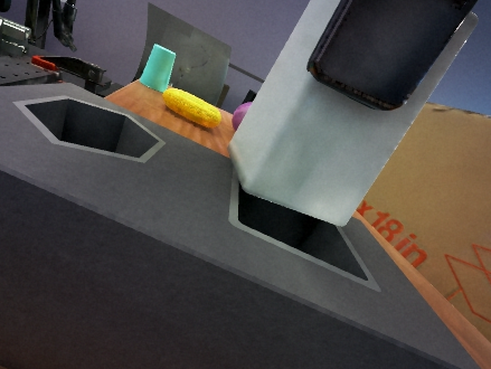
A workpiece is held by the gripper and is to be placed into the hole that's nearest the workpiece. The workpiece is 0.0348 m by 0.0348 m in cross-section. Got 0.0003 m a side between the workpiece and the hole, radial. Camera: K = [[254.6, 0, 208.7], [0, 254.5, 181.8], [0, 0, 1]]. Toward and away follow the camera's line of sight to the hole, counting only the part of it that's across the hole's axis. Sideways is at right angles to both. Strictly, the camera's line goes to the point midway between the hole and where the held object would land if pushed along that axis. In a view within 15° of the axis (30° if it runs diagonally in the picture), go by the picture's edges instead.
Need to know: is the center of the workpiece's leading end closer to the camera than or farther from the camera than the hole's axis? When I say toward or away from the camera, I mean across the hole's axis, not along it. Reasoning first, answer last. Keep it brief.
Bottom at [277, 184], hole at [291, 214]
Gap along the axis ≈ 2.4 mm
Pushed straight in, it lands at [273, 189]
Its miss has a component of 11.4 px farther from the camera
Scale that way ≈ 1.04 px/mm
Offset = 11.4 / 1.04 = 11.0 mm
=> farther
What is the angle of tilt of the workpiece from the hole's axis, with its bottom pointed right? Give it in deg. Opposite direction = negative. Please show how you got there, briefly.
Bottom at [277, 184]
30 mm back along its center line: [328, 100]
If it were straight, that would be at [330, 101]
The difference has a component of 2.1 px left
At about 3.49 px/mm, that's 2.1 / 3.49 = 0.6 mm
Its top leans asin(0.6 / 30) = 1° that way, so its bottom points right
=> 1
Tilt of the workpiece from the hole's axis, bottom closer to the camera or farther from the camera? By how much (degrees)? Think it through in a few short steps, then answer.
If it were straight, the workpiece would be seen about 73° from end-on
It's seen about 74° from end-on
Its top leans 74 - 73 = 1° farther from the camera, so its bottom points closer to the camera
=> closer, 1°
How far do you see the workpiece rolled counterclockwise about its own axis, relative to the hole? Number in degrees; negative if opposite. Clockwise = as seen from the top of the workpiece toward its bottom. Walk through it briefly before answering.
Across its bottom, its midline runs from [231, 166] to [318, 200]
Matched to the hole, that would run from [231, 163] to [322, 204]
So it's rolled about 11° counterclockwise
=> 11
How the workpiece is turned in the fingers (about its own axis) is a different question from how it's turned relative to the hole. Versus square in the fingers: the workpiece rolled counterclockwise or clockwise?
counterclockwise
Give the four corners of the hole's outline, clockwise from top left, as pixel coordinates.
[239, 169], [325, 210], [370, 282], [237, 222]
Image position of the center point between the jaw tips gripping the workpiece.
[324, 91]
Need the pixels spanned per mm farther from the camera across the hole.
1.2
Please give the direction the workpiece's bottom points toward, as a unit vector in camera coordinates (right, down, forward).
[-0.40, 0.83, 0.39]
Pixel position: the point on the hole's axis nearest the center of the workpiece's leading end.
[296, 208]
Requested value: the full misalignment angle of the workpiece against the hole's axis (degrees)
1°
